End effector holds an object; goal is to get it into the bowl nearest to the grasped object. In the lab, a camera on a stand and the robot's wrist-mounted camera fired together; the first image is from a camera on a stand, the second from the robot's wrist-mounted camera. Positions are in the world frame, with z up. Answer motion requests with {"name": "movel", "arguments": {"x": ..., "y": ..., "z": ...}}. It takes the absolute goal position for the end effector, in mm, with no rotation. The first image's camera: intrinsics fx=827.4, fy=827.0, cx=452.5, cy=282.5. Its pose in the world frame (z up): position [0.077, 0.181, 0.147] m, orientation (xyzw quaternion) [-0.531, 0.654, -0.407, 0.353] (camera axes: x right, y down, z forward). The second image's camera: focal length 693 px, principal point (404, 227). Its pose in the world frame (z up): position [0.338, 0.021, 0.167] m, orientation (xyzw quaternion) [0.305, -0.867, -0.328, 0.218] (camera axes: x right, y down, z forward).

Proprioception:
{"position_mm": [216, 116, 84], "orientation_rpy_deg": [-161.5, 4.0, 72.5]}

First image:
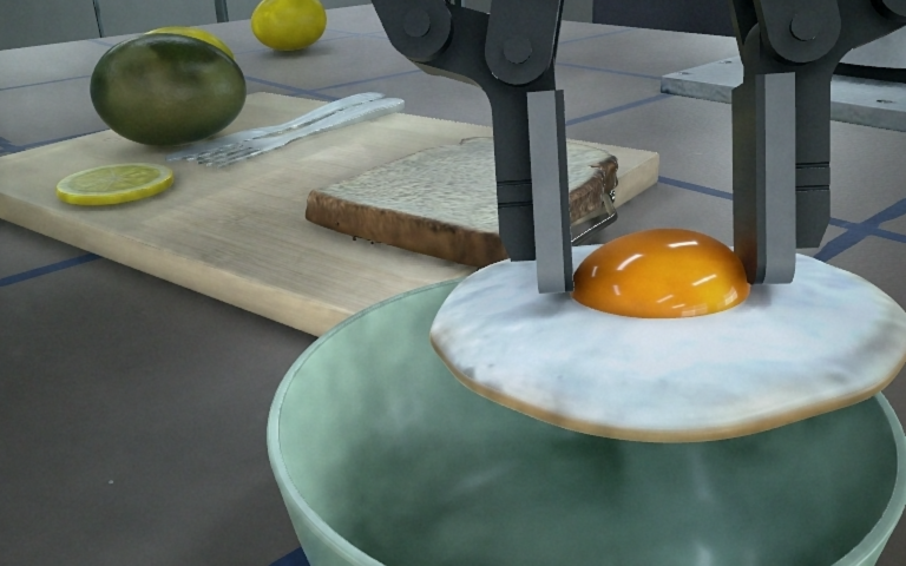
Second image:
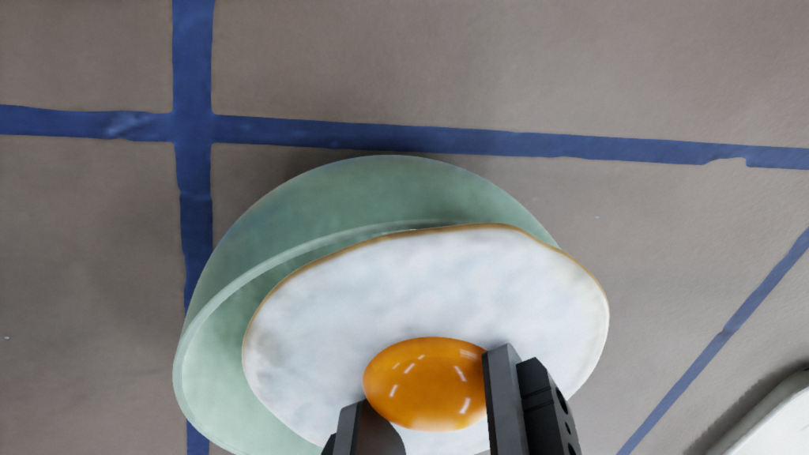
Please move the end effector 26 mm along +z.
{"name": "movel", "arguments": {"x": 216, "y": 116, "z": 110}}
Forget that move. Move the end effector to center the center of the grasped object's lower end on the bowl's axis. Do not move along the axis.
{"name": "movel", "arguments": {"x": 210, "y": 136, "z": 84}}
